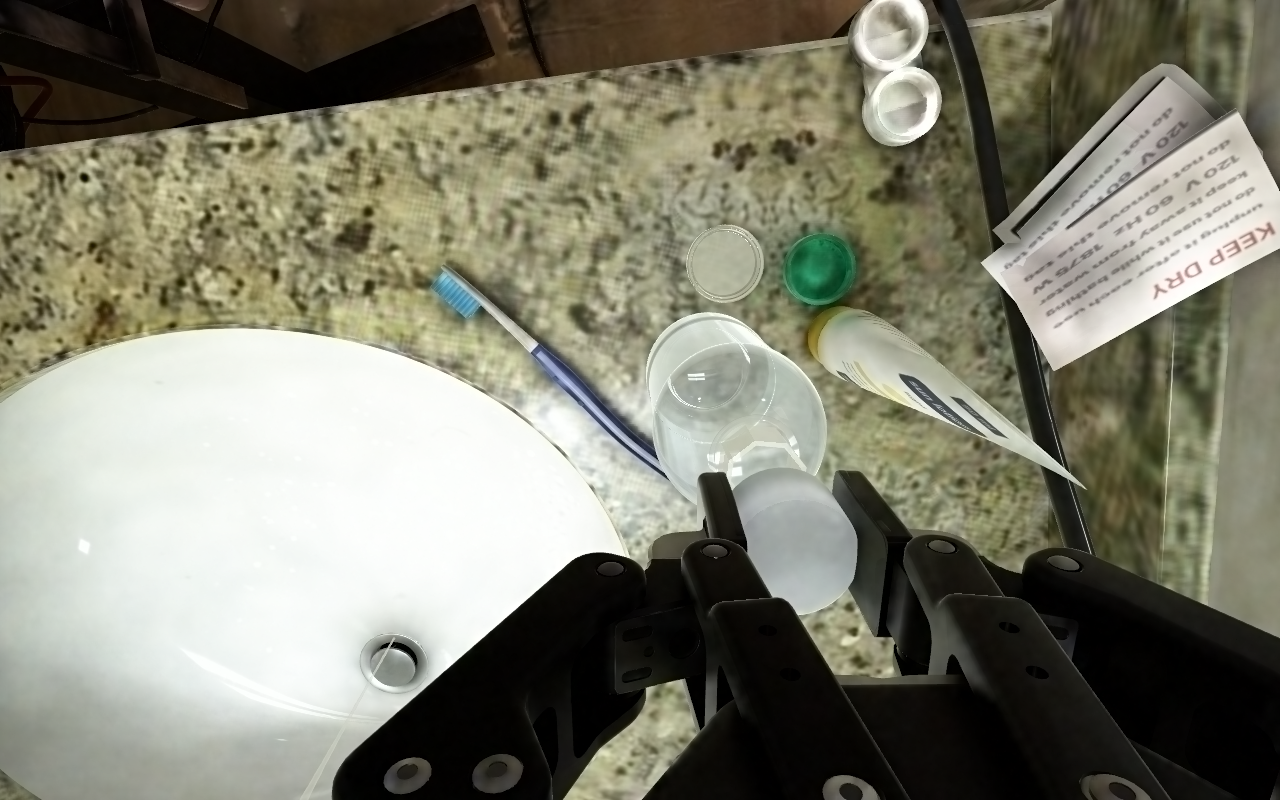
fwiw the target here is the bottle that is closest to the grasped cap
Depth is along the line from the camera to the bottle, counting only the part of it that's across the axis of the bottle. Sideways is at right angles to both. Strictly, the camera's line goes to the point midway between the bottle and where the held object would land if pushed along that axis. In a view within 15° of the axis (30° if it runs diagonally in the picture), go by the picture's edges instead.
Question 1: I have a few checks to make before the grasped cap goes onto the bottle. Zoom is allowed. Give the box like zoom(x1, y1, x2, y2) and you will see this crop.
zoom(660, 410, 920, 670)
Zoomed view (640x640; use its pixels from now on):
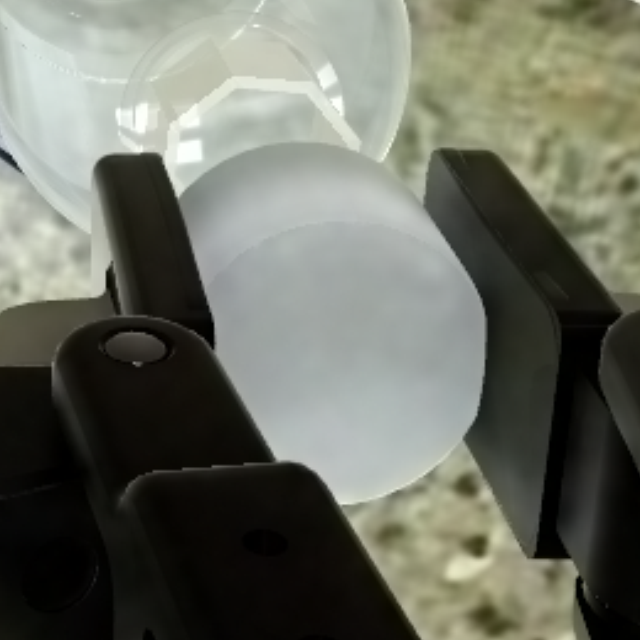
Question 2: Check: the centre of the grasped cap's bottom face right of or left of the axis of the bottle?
left
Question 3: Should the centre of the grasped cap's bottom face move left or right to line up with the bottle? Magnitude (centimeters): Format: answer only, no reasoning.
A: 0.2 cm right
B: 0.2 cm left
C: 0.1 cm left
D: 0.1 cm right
A
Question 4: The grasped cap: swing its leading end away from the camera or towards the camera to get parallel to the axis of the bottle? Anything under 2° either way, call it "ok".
ok
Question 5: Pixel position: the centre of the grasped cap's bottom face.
x=292, y=278
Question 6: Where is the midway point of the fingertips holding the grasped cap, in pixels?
x=286, y=241
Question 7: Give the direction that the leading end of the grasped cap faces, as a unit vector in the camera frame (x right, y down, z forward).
[-0.01, -0.26, 0.97]
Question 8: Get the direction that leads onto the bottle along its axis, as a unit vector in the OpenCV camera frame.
[0.00, -0.24, 0.97]
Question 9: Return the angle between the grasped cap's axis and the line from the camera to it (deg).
27.5
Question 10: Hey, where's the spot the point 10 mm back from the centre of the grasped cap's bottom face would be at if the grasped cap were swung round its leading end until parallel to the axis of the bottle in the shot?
x=314, y=323
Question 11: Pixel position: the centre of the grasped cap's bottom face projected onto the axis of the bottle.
x=312, y=271
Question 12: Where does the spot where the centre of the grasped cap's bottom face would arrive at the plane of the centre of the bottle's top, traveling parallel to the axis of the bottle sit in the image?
x=242, y=178
